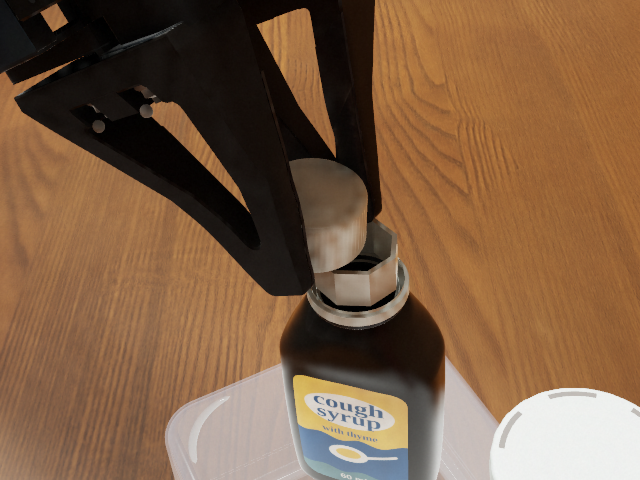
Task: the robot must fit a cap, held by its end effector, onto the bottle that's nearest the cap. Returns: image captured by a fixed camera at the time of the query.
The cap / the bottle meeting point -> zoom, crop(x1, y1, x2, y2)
crop(180, 90, 500, 410)
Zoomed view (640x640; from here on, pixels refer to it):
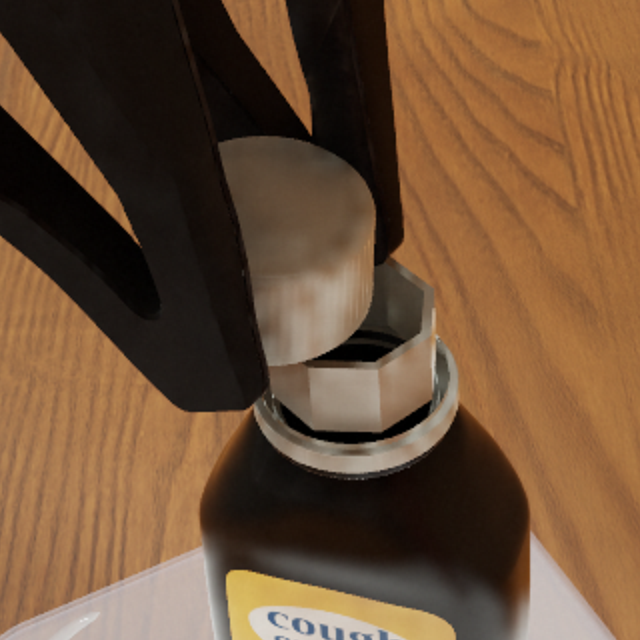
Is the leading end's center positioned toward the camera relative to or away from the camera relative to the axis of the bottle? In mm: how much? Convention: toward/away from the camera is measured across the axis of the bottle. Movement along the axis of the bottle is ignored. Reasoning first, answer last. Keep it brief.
Leading end at [264, 287], bottle at [350, 310]
Gap along the axis ≈ 3.9 mm
Pushed straight on, it lands at [266, 307]
Its miss has a component of 9.7 px away from the camera
Scale that way ≈ 4.92 px/mm
Offset = 9.7 / 4.92 = 2.0 mm
=> away, 2.0 mm
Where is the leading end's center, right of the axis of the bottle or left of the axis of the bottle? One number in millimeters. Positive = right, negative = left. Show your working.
Leading end at [264, 287], bottle at [350, 310]
Gap along the axis ≈ 3.9 mm
Pushed straight on, it lands at [266, 307]
Its miss has a component of 83.3 px left
Scale that way ≈ 7.21 px/mm
Offset = 83.3 / 7.21 = 11.6 mm
=> -11.6
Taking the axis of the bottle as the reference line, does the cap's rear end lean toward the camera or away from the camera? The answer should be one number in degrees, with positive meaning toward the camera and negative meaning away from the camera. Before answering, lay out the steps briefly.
Leading end at [264, 287]
10 mm back along its center line: [264, 234]
If it were straight, that would be at [258, 232]
The difference has a component of 2.5 px toward the camera
At about 4.86 px/mm, that's 2.5 / 4.86 = 0.5 mm
Its rear end leans asin(0.5 / 10) = 3° that way, so its leading end points away from the camera
=> 3
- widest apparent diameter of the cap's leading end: 216 px
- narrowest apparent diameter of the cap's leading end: 153 px
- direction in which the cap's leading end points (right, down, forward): [-0.02, 0.70, 0.71]
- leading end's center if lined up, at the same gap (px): [348, 289]
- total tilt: 6°
